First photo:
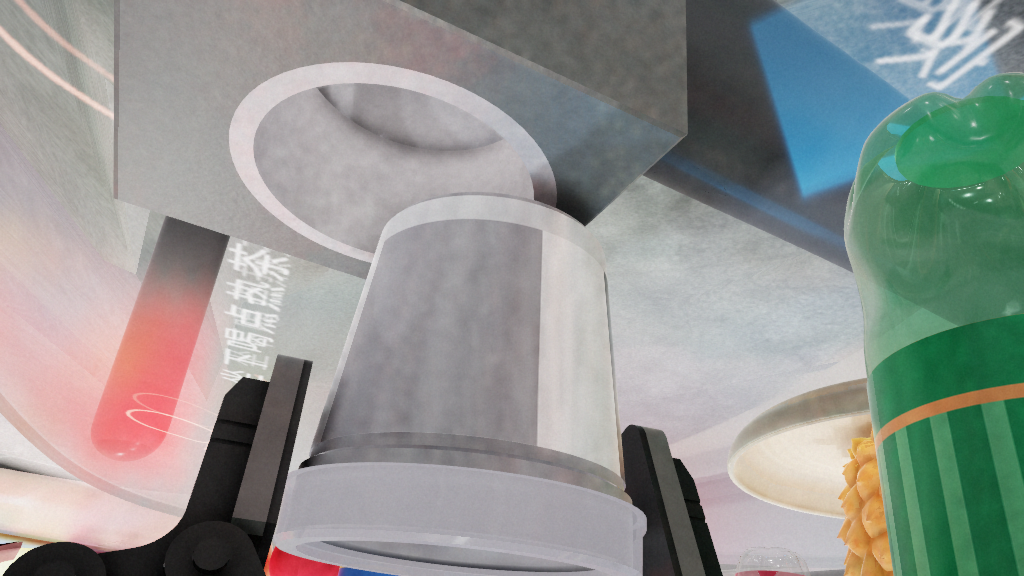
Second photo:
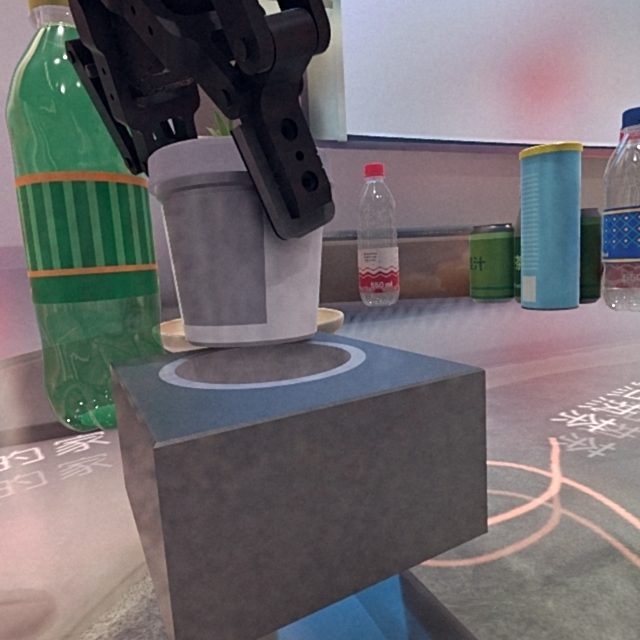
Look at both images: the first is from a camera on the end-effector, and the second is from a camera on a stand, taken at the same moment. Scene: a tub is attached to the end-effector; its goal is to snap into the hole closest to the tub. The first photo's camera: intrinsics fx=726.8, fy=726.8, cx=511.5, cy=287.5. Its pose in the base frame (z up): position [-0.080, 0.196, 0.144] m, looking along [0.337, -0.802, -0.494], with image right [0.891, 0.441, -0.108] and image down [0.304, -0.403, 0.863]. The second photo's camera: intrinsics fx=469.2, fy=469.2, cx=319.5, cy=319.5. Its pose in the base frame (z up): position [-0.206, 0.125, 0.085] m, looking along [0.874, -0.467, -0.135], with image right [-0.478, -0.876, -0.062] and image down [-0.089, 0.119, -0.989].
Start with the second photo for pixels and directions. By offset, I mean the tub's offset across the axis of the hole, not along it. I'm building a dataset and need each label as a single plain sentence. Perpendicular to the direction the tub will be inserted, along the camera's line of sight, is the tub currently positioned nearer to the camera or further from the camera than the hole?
It is positioned further from the camera.

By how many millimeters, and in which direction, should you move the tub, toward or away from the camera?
27.1 mm toward the camera

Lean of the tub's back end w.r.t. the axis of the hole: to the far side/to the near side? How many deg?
2.8 degrees to the far side

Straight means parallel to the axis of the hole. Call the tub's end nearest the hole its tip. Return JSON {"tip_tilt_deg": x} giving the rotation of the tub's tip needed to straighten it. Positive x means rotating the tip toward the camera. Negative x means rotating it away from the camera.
{"tip_tilt_deg": -2.8}
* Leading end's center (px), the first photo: (493, 252)
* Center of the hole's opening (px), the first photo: (395, 186)
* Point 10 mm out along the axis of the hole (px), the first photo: (386, 224)
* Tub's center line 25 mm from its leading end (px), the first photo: (481, 352)
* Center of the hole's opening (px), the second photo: (264, 360)
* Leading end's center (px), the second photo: (252, 338)
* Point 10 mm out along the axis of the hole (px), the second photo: (262, 331)
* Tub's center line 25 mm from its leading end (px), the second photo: (248, 275)
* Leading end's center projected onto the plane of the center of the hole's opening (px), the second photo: (253, 347)
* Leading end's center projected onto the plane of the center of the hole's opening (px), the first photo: (495, 239)

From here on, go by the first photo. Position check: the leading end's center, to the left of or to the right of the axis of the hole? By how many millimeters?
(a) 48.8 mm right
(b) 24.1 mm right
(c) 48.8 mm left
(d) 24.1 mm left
b

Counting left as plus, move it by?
24.1 mm
